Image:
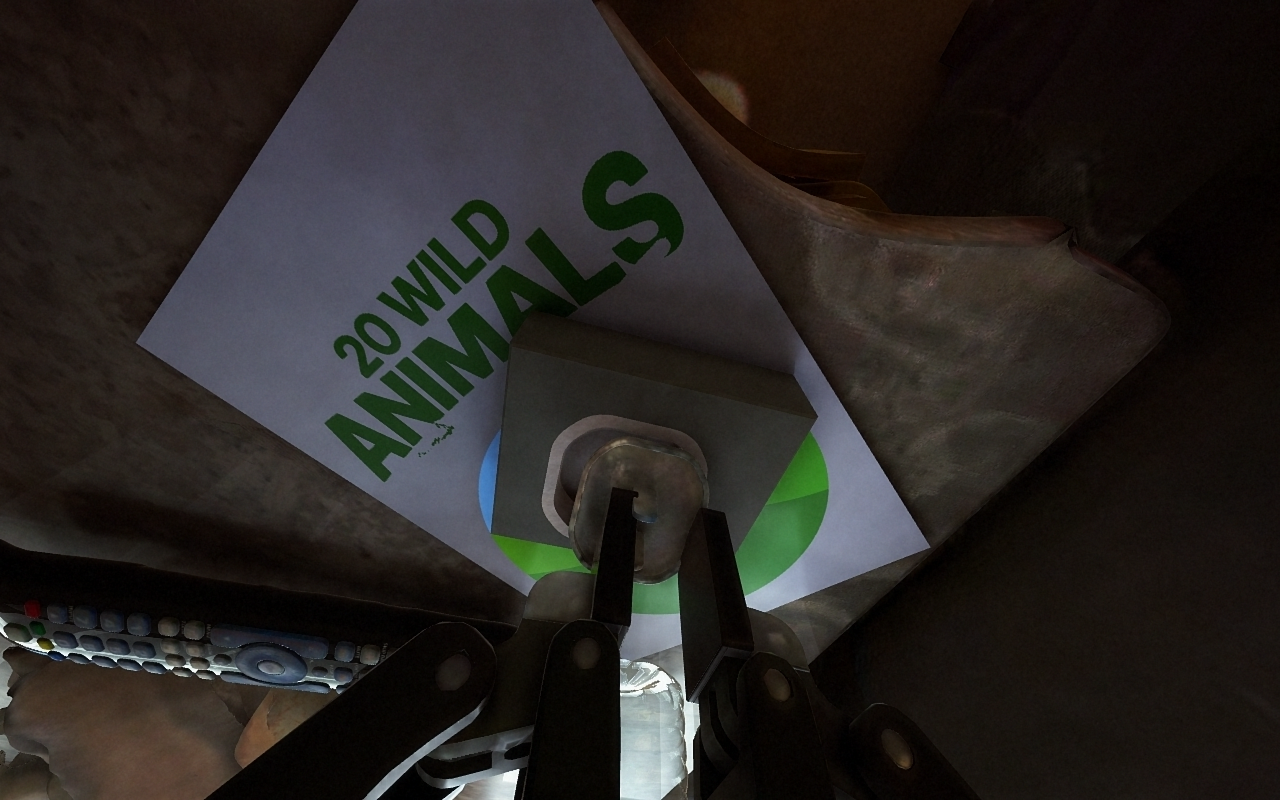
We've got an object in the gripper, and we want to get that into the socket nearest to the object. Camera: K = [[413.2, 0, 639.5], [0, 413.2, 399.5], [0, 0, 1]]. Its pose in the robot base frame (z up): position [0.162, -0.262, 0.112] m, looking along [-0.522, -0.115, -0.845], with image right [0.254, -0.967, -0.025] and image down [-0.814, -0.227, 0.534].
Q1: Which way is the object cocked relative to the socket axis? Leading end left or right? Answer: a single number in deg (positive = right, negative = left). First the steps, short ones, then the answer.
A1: Leading end at (638, 509)
10 mm back along its center line: (638, 528)
If it were straight, that would be at (637, 539)
The difference has a component of 0.3 px right
At about 4.03 px/mm, that's 0.3 / 4.03 = 0.1 mm
Its back end leans asin(0.1 / 10) = 1° that way, so its leading end points left
Answer: -1
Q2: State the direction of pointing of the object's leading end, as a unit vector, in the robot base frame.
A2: [-0.34, -0.06, -0.94]
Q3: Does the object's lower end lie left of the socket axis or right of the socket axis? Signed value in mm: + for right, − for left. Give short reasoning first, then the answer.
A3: Leading end at (638, 509), socket at (621, 491)
Gap along the axis ≈ 7.0 mm
Pushed straight in, it lands at (638, 490)
Its miss has a component of 17.0 px right
Scale that way ≈ 3.51 px/mm
Offset = 17.0 / 3.51 = 4.8 mm
Answer: 4.8
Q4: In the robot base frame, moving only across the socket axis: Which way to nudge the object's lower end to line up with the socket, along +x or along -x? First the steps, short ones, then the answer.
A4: Move right ≈ -4.8 mm, along [0.20, -0.98, 0.00]
Move farther from the camera ≈ 0.6 mm, along [-0.98, -0.20, 0.00]
x: -4.8 × 0.2 + 0.6 × -0.98 = -1.5 mm
Answer: -x
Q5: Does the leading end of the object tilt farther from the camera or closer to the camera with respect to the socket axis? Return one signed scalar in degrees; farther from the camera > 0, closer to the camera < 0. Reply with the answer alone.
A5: 20
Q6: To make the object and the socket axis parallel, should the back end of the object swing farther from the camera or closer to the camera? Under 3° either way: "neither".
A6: Farther
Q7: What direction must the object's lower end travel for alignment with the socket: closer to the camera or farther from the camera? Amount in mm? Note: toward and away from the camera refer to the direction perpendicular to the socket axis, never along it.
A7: 0.6 mm farther
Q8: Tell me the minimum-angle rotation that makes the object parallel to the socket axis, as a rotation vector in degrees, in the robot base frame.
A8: [4, -20, 0]
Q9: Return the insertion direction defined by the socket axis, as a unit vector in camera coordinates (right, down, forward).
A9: [0.02, -0.53, 0.85]
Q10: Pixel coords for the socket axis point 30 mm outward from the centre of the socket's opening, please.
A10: (613, 587)
